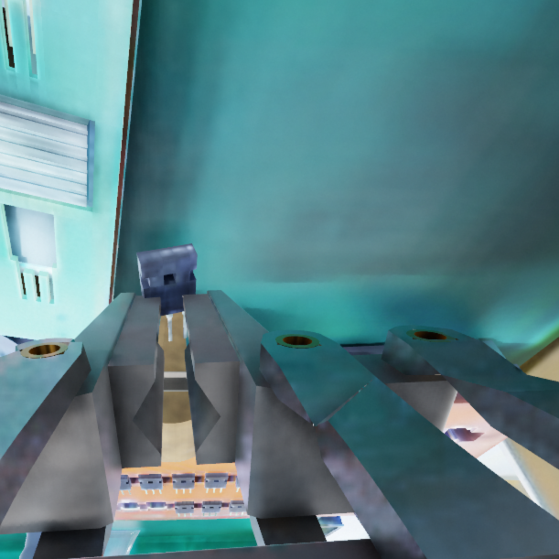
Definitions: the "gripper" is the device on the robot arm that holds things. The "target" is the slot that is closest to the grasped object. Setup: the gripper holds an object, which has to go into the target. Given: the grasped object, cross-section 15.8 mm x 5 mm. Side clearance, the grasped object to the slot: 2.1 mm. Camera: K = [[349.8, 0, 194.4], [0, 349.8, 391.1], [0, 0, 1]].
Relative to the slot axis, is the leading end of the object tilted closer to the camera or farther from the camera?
Farther
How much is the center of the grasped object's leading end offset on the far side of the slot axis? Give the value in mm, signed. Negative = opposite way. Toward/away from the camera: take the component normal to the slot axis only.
0.7
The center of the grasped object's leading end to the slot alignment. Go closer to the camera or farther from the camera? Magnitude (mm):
Closer, 0.7 mm
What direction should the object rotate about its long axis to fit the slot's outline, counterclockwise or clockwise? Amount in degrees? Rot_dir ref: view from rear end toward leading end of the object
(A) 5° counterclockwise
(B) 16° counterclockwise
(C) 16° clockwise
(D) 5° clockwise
C
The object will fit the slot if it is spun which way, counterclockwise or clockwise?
clockwise
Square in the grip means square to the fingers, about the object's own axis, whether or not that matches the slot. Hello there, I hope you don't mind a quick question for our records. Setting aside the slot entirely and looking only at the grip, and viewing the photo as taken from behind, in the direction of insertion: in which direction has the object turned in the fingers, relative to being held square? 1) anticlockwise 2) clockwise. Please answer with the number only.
1
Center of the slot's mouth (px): (171, 381)
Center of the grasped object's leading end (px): (170, 340)
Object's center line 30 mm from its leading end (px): (167, 273)
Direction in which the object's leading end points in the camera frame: [-0.03, 0.53, 0.85]
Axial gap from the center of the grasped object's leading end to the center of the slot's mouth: 22.8 mm
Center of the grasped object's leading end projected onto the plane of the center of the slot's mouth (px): (171, 379)
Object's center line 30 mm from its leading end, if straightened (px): (168, 268)
